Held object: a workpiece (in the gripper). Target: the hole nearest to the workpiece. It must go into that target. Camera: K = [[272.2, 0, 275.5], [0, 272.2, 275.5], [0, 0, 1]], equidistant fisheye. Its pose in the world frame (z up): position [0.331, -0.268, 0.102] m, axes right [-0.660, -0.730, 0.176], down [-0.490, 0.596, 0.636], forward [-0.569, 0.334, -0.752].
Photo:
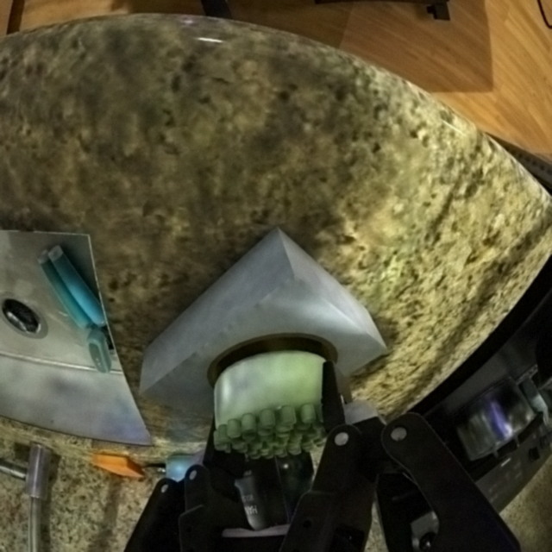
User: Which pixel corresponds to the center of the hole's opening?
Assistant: (274, 373)
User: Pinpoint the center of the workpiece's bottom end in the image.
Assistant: (274, 380)
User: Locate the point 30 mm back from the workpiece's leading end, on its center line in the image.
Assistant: (283, 434)
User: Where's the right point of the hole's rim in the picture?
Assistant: (332, 360)
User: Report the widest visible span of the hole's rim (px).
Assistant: 121 px
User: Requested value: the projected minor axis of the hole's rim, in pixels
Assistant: 59 px
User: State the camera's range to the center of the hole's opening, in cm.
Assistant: 14.2 cm
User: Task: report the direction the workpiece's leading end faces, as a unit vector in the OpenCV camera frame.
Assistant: [-0.15, -0.64, 0.76]
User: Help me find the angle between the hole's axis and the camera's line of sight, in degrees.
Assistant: 61°
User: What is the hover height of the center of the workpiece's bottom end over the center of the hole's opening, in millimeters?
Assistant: 2.5 mm
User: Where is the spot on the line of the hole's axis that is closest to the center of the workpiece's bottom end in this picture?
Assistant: (274, 377)
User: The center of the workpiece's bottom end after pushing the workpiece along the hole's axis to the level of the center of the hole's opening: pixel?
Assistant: (273, 376)
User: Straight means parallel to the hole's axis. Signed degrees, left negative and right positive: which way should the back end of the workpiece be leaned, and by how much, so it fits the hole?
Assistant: +2°
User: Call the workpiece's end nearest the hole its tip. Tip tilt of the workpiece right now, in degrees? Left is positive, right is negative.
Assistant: -2°
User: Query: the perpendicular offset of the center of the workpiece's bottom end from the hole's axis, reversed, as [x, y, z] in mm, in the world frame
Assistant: [1.7, -1.9, 0.0]
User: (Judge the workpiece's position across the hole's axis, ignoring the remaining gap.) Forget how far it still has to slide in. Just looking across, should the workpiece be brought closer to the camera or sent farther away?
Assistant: closer
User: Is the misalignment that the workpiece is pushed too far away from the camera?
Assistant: Yes
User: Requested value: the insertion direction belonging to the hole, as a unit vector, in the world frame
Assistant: [0.00, 0.00, -1.00]
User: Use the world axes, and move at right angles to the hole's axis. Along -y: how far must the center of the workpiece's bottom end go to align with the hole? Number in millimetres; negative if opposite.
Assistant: 1.9
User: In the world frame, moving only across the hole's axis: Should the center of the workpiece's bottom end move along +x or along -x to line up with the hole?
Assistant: +x
